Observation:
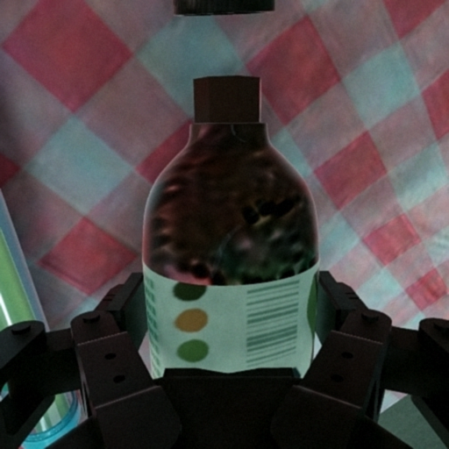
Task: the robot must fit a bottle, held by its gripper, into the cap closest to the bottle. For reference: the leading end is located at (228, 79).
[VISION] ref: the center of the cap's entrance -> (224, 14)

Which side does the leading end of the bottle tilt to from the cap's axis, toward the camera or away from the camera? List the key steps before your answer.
Leading end at (228, 79)
50 mm back along its center line: (229, 223)
If it were straight, that would be at (231, 212)
The difference has a component of 14.1 px toward the camera
At about 1.23 px/mm, that's 14.1 / 1.23 = 11.5 mm
Its rear end leans asin(11.5 / 50) = 13° that way, so its leading end points away from the camera
Answer: away
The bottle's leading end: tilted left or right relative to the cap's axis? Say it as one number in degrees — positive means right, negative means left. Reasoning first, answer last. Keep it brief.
Leading end at (228, 79)
50 mm back along its center line: (229, 223)
If it were straight, that would be at (231, 212)
The difference has a component of 2.4 px left
At about 2.59 px/mm, that's 2.4 / 2.59 = 0.9 mm
Its rear end leans asin(0.9 / 50) = 1° that way, so its leading end points right
Answer: 1
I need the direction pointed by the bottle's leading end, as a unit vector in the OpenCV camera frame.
[-0.02, -0.96, -0.28]
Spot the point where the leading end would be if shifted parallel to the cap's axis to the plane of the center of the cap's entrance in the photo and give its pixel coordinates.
(226, 14)
